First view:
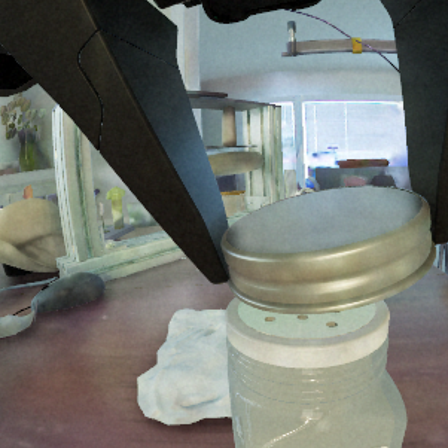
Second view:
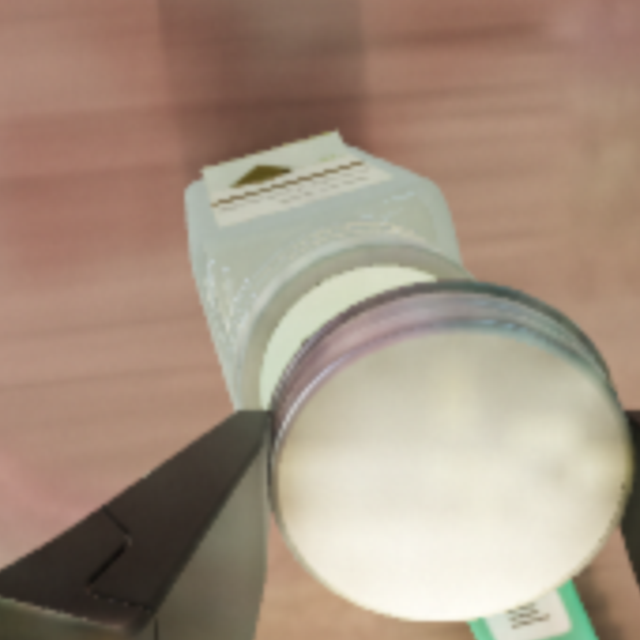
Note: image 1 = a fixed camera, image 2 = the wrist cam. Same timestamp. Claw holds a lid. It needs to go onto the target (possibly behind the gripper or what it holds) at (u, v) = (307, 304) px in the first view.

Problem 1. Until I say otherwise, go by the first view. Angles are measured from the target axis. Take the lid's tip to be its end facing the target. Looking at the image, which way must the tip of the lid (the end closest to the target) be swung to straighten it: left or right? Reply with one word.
left

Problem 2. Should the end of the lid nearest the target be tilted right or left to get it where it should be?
left

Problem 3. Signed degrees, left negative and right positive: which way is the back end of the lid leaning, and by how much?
-10°

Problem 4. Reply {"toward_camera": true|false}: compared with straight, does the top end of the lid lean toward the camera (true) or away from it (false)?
{"toward_camera": true}

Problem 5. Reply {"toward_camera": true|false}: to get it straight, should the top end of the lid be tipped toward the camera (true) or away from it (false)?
{"toward_camera": false}

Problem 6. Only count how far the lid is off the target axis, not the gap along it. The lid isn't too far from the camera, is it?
No, it isn't.

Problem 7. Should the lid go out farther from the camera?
Yes

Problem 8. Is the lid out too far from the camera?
No

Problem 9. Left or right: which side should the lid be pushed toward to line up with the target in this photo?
left
